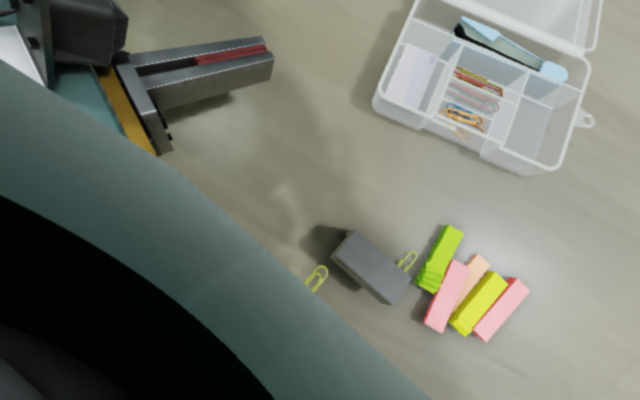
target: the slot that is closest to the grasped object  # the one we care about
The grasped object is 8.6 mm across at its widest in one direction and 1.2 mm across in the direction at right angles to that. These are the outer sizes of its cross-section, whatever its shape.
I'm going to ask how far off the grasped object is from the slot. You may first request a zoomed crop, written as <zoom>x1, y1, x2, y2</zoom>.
<zoom>280, 200, 380, 300</zoom>
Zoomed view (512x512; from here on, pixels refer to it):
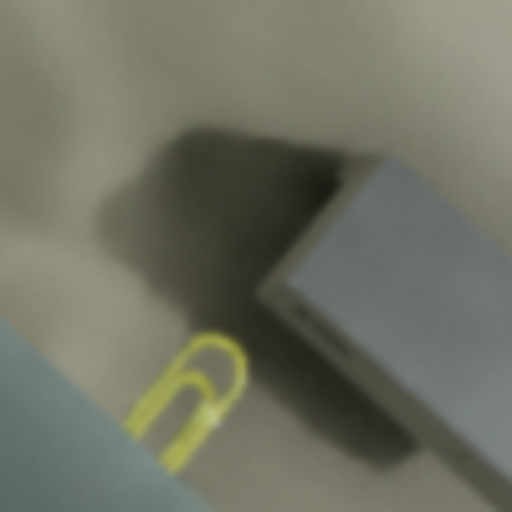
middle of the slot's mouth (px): (322, 331)
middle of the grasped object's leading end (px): (234, 342)
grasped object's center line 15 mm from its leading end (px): (152, 440)
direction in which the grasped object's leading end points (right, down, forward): [0.65, -0.72, 0.23]
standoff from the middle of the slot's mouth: 8.4 mm
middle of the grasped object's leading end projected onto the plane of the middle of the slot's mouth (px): (277, 289)
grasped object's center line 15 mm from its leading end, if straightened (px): (154, 441)
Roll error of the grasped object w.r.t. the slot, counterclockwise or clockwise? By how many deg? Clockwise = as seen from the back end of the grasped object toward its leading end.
Hard to tell from this view: probably between 28 degrees clockwise and 6 degrees counterclockwise. I'd look again from closer, or from another side.
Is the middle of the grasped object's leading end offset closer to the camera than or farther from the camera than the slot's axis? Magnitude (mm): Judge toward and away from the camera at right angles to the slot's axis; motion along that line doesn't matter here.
Can't tell exactly from this view: somewhere between 12.0 mm closer and 1.0 mm farther. A closer look or another angle would help.
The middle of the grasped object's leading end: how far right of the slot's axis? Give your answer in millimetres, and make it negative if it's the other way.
-7.6
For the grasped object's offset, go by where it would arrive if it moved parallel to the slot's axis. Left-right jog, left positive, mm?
-7.6 mm
